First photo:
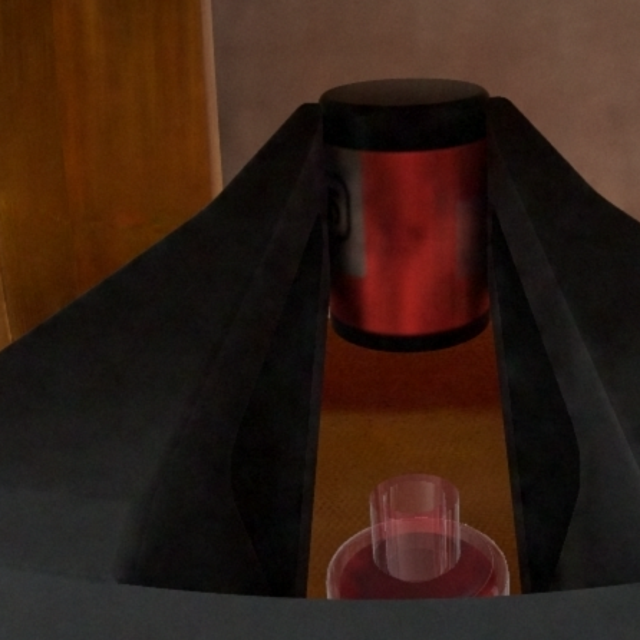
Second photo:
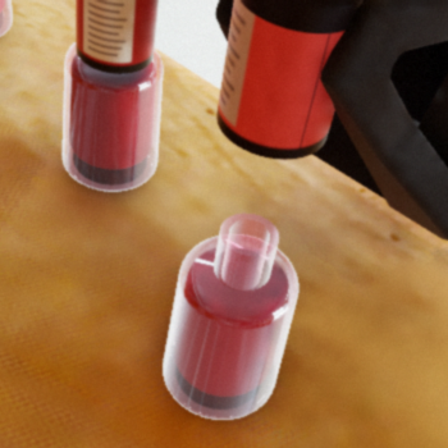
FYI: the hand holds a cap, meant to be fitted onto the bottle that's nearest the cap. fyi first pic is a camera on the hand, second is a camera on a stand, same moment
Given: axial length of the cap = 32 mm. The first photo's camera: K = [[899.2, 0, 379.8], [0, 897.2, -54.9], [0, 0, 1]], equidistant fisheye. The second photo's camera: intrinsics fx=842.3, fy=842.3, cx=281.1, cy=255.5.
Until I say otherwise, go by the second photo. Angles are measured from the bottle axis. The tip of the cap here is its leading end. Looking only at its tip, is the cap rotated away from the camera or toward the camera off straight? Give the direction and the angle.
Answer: Toward the camera, 2°
